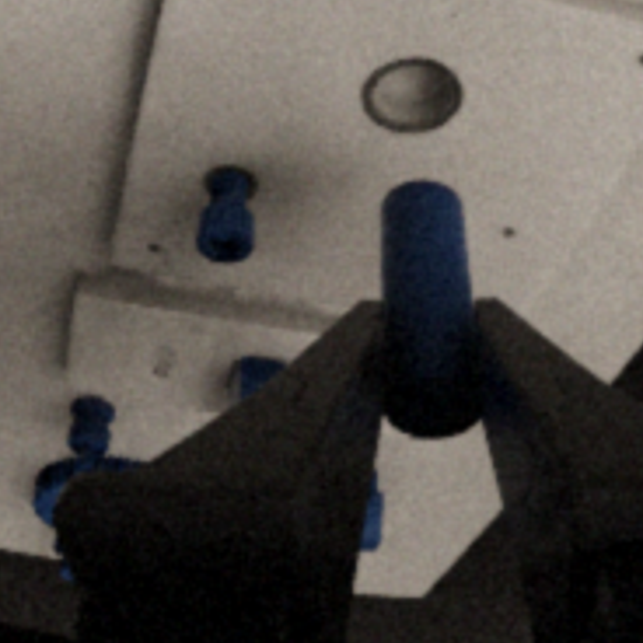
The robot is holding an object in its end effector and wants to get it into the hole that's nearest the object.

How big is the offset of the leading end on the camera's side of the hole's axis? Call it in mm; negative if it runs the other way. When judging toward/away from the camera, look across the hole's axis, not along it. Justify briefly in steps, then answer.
Leading end at (421, 210), hole at (411, 96)
Gap along the axis ≈ 32.5 mm
Pushed straight in, it lands at (412, 95)
Its miss has a component of 1.1 px towards the camera
Scale that way ≈ 3.42 px/mm
Offset = 1.1 / 3.42 = 0.3 mm
So: 0.3
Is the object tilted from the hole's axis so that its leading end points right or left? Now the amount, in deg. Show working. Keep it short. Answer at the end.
Leading end at (421, 210)
30 mm back along its center line: (427, 324)
If it were straight, that would be at (432, 338)
The difference has a component of 3.6 px left
At about 5.79 px/mm, that's 3.6 / 5.79 = 0.6 mm
Its rear end leans asin(0.6 / 30) = 1° that way, so its leading end points right
So: 1 deg right
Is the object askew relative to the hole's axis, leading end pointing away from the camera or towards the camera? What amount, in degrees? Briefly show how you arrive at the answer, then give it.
If it were straight, the object would be seen about 49° from end-on
It's seen about 41° from end-on
Its rear end leans 49 - 41 = 8° towards the camera, so its leading end points away from the camera
So: 8 deg away
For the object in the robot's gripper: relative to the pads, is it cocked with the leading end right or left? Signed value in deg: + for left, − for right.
1
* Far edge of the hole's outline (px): (414, 125)
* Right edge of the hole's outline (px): (451, 93)
